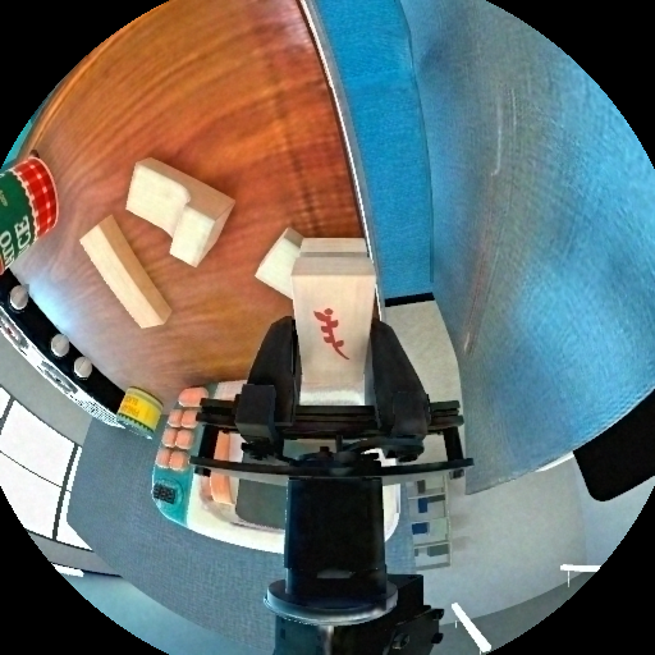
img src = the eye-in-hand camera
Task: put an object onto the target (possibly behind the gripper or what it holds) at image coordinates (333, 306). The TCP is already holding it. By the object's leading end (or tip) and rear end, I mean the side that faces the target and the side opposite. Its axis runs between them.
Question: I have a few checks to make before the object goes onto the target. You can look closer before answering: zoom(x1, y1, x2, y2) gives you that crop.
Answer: zoom(200, 160, 440, 400)
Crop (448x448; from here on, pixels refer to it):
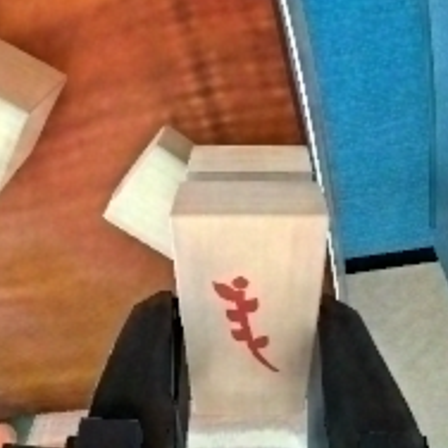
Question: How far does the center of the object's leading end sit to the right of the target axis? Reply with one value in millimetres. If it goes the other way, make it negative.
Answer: 0
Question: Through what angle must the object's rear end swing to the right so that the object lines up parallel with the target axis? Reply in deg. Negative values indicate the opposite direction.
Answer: -1
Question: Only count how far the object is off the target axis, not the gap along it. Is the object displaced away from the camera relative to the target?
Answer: No
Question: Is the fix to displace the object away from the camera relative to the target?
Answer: Yes
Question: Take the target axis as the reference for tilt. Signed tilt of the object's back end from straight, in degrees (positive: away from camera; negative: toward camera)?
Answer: -4°
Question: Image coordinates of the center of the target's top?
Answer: (249, 272)
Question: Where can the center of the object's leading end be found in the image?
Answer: (249, 293)
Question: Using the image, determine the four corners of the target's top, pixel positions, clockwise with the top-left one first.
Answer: (183, 172), (315, 173), (297, 346), (202, 345)
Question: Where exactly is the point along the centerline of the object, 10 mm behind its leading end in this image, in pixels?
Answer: (249, 321)
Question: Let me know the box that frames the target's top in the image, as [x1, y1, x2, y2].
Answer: [183, 172, 315, 346]
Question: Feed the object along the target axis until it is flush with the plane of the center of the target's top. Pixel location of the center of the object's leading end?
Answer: (250, 261)
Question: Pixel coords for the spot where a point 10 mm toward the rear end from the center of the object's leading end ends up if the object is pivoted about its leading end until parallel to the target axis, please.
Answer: (248, 324)
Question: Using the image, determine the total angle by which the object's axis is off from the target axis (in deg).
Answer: 4°
